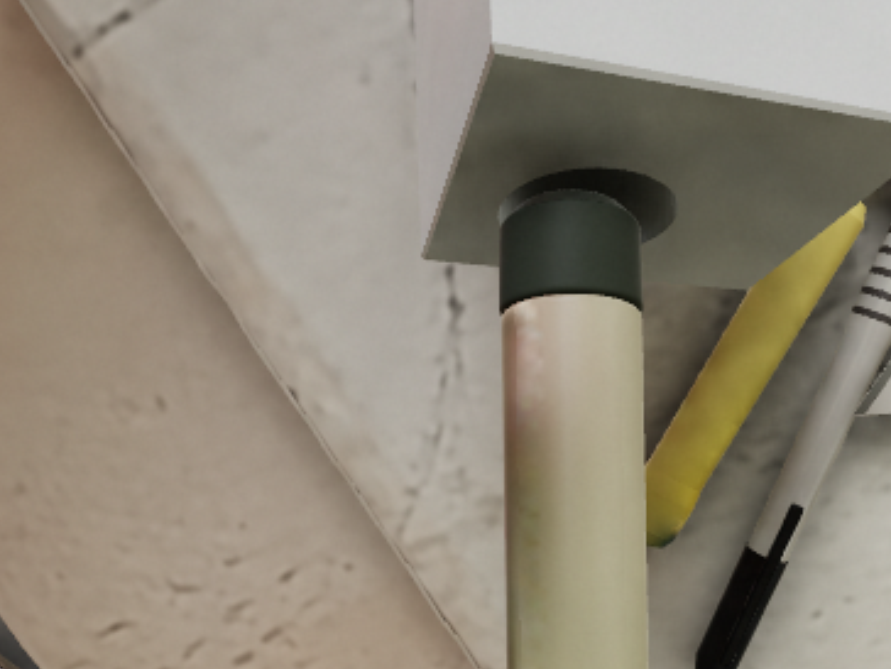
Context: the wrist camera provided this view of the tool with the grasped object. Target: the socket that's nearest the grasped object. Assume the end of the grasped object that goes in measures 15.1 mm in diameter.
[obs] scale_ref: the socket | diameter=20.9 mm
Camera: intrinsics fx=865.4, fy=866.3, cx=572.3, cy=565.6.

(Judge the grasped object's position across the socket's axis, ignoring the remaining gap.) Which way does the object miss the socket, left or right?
left

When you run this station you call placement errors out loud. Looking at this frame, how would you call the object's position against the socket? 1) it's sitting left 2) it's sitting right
1

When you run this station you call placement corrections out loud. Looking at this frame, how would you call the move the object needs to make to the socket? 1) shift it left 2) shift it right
2

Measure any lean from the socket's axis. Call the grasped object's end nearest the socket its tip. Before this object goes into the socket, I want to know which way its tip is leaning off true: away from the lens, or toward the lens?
Toward the lens

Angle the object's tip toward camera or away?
away

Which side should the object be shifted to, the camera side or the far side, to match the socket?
The far side, 9 mm.

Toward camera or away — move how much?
9 mm away from the camera.

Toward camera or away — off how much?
9 mm toward the camera.
